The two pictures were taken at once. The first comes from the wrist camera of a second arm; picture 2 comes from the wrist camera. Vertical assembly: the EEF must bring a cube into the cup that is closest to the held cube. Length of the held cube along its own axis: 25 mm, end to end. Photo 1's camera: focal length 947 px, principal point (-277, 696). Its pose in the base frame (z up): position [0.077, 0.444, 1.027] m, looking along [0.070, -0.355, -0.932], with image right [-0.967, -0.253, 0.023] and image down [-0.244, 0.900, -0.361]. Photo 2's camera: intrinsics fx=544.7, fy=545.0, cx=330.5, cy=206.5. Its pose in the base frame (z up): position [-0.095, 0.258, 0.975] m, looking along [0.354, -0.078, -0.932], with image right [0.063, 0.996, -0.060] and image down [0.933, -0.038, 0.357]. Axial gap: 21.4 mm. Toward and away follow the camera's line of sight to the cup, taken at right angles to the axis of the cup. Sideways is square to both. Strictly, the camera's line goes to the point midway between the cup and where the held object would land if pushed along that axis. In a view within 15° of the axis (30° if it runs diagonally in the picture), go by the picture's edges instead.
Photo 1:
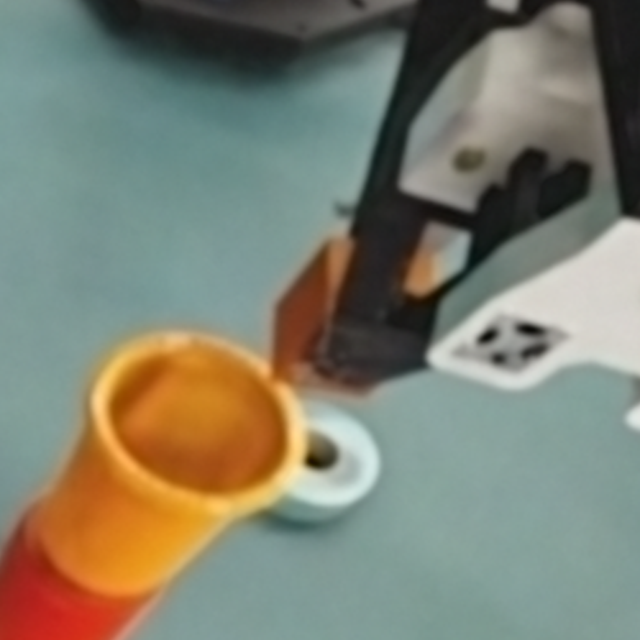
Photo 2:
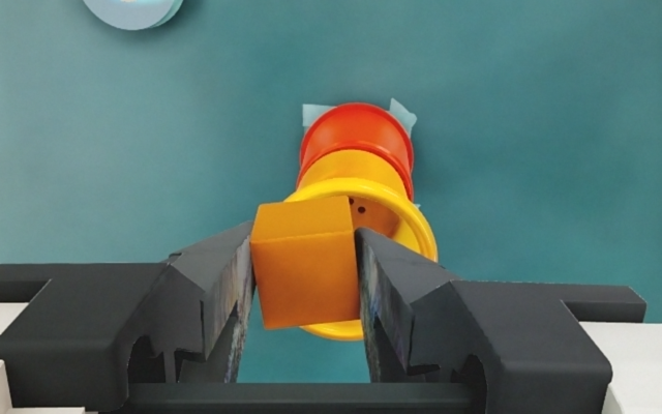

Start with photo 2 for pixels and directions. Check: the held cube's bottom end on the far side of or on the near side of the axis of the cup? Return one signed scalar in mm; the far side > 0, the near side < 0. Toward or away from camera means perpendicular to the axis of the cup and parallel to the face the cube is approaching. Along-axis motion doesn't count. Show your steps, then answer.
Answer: Photo 2: leading end at (308, 239), cup at (346, 267)
Photo 1: leading end at (318, 352), cup at (196, 415)
Let g be the gap along the axis, d the offset away from photo 2's camera, and s the offset to the right in photo 2
s ≈ -12.7 mm
In photo 2 it looks -7.0 mm out along the axis: 0.46 g + 0.89 d + 0.07 s = -7.0
In photo 1 it looks 26.9 mm out along the axis: 0.71 g - 0.16 d - 0.68 s = 26.9
Solving: g = 21.7 mm, d = -18.1 mm
Answer: -18.1

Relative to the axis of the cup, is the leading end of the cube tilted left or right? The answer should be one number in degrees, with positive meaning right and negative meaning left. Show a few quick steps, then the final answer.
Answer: Leading end at (308, 239)
20 mm back along its center line: (307, 273)
If it were straight, that would be at (300, 272)
The difference has a component of 6.7 px right
At about 4.02 px/mm, that's 6.7 / 4.02 = 1.7 mm
Its rear end leans asin(1.7 / 20) = 5° that way, so its leading end points left
Answer: -5

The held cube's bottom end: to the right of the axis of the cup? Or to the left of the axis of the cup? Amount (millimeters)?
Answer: Left, 12.7 mm
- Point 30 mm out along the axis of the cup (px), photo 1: (256, 338)
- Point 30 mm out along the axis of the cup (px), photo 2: (343, 316)
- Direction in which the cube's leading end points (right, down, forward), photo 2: [-0.02, -0.36, 0.93]
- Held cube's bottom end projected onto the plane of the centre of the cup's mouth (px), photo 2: (315, 211)
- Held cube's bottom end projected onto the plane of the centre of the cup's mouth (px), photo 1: (271, 406)

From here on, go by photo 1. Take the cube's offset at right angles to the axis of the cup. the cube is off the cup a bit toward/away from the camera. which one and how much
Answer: away, 17.0 mm
